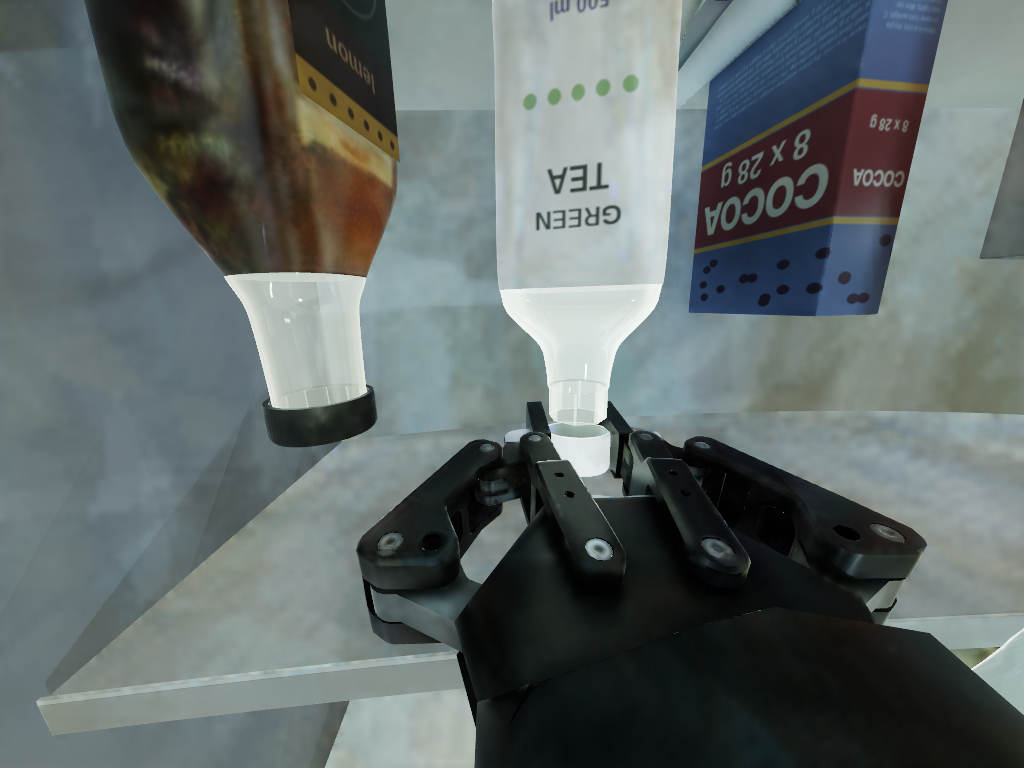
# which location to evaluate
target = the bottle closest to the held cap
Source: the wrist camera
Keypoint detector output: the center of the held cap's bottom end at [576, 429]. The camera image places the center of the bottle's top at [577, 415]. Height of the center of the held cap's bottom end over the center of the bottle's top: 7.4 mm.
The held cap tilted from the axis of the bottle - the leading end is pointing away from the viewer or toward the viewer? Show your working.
Leading end at [576, 429]
10 mm back along its center line: [575, 450]
If it were straight, that would be at [575, 449]
The difference has a component of 1.1 px toward the viewer
At about 0.92 px/mm, that's 1.1 / 0.92 = 1.2 mm
Its rear end leans asin(1.2 / 10) = 7° that way, so its leading end points away from the viewer
=> Away
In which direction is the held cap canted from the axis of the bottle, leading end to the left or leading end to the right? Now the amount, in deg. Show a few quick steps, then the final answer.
Leading end at [576, 429]
10 mm back along its center line: [575, 450]
If it were straight, that would be at [575, 449]
The difference has a component of 0.2 px to the right
At about 2.21 px/mm, that's 0.2 / 2.21 = 0.1 mm
Its rear end leans asin(0.1 / 10) = 1° that way, so its leading end points to the left
=> 1° left
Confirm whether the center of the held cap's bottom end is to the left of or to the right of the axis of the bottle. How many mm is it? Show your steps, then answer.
Leading end at [576, 429], bottle at [577, 415]
Gap along the axis ≈ 7.4 mm
Pushed straight on, it lands at [576, 414]
Its miss has a component of 0.8 px to the left
Scale that way ≈ 2.28 px/mm
Offset = 0.8 / 2.28 = 0.4 mm
=> 0.4 mm left
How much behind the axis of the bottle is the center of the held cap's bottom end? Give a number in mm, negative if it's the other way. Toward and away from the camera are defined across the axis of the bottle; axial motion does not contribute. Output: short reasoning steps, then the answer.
Leading end at [576, 429], bottle at [577, 415]
Gap along the axis ≈ 7.4 mm
Pushed straight on, it lands at [576, 414]
Its miss has a component of 1.7 px away from the viewer
Scale that way ≈ 0.72 px/mm
Offset = 1.7 / 0.72 = 2.4 mm
=> +2.4
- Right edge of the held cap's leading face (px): [610, 431]
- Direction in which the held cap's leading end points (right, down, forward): [-0.01, -0.99, -0.12]
